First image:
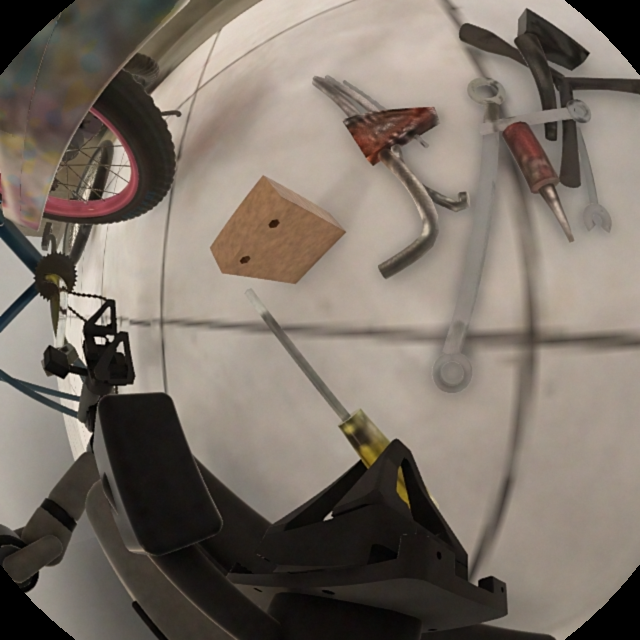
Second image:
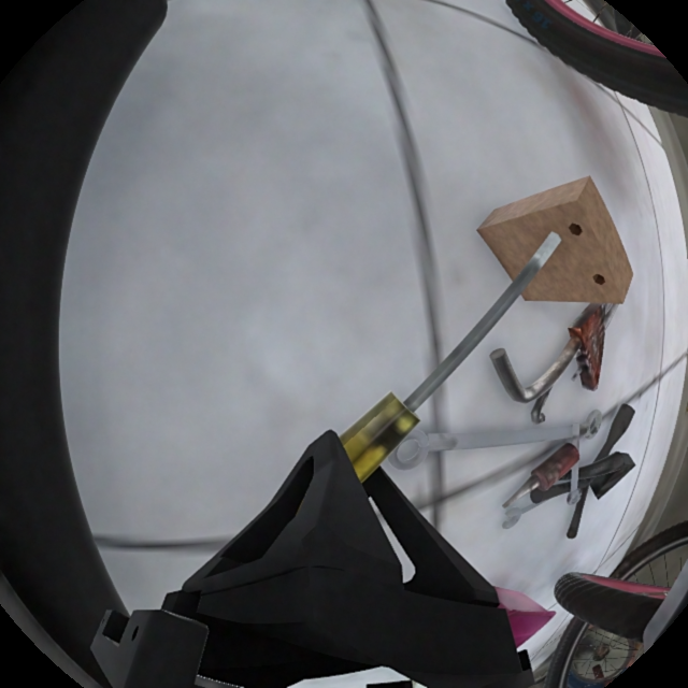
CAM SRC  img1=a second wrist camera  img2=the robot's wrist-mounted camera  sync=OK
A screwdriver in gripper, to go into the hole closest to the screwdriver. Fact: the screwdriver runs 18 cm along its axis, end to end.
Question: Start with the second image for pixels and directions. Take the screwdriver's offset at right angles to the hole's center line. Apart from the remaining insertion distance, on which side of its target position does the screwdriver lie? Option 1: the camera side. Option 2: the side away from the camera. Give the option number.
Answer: 1

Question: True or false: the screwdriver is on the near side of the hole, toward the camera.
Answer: True

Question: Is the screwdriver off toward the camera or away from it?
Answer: toward

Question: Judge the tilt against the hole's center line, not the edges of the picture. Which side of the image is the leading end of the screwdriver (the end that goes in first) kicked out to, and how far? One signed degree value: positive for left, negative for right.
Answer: -3°

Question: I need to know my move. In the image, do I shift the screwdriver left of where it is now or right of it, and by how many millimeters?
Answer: Right of it, 6.4 mm

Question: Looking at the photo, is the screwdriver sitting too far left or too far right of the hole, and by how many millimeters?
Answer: Too far left, 6.4 mm

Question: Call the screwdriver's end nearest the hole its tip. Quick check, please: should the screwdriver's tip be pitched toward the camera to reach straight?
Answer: No

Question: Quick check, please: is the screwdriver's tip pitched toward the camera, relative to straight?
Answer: Yes
